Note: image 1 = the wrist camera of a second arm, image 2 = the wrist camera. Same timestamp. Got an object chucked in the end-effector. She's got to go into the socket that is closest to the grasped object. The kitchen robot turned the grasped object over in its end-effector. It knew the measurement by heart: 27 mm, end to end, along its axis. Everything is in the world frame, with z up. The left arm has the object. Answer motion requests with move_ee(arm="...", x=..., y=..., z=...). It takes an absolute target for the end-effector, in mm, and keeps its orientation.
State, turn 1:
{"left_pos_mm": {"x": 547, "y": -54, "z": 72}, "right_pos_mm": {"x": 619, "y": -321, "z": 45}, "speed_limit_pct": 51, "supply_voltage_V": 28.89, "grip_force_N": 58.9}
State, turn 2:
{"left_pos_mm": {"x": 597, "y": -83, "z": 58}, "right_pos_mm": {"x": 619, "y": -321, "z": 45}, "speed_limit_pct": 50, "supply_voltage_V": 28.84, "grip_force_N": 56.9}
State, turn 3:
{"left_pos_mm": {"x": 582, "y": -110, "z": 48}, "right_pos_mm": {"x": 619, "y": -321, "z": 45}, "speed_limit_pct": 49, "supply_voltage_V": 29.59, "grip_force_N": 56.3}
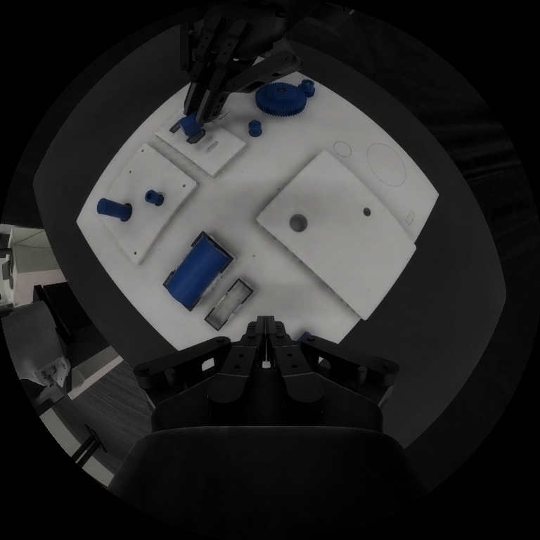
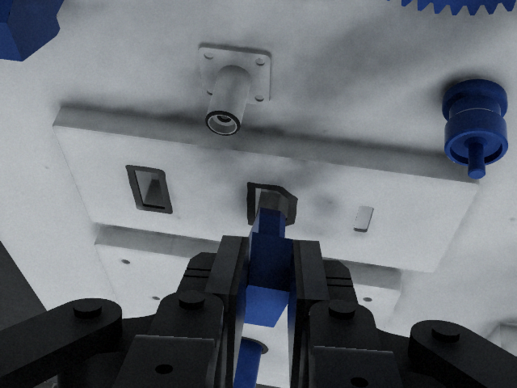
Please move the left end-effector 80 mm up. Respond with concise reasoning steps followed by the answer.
Now at {"x": 582, "y": -110, "z": 48}
Move by {"x": 0, "y": 0, "z": 80}
x: 582 + 0 = 582
y: -110 + 0 = -110
z: 48 + 80 = 128
Answer: move_ee(arm="left", x=582, y=-110, z=128)

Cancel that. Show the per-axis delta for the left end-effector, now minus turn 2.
{"x": -15, "y": -27, "z": -10}
